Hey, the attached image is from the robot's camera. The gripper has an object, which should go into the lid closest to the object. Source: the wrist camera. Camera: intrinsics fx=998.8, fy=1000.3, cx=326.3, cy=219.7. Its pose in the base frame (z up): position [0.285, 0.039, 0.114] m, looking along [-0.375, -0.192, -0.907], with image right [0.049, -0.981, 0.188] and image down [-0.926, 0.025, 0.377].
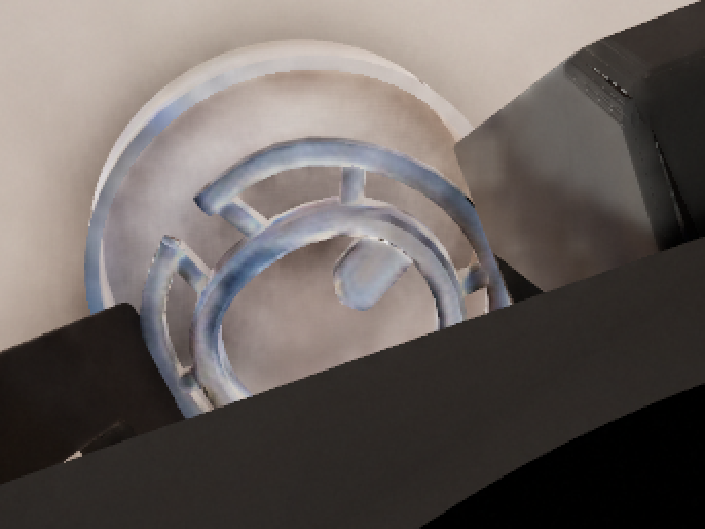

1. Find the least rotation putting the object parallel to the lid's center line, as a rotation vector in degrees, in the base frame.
[10, 1, 0]

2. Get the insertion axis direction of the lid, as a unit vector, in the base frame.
[0.00, 0.00, -1.00]

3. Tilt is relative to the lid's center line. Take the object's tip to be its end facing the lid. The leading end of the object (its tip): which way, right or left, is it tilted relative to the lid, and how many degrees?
Right, 10°

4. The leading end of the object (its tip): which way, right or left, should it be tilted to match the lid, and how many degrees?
Left, 10°

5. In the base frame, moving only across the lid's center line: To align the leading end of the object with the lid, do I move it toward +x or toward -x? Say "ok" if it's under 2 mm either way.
+x

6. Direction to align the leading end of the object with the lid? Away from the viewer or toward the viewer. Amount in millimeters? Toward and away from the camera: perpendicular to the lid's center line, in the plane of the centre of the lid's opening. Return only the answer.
Toward, 2.4 mm

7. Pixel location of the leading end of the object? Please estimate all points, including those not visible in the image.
[321, 317]

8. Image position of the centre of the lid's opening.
[306, 268]

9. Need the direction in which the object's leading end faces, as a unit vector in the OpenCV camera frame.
[-0.01, -0.39, 0.92]

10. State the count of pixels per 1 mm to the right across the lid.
9.1

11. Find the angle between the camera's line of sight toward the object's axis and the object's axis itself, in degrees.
28 deg

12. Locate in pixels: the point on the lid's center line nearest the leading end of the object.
[317, 297]

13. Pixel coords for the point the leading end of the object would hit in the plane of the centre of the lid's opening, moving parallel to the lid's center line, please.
[309, 287]
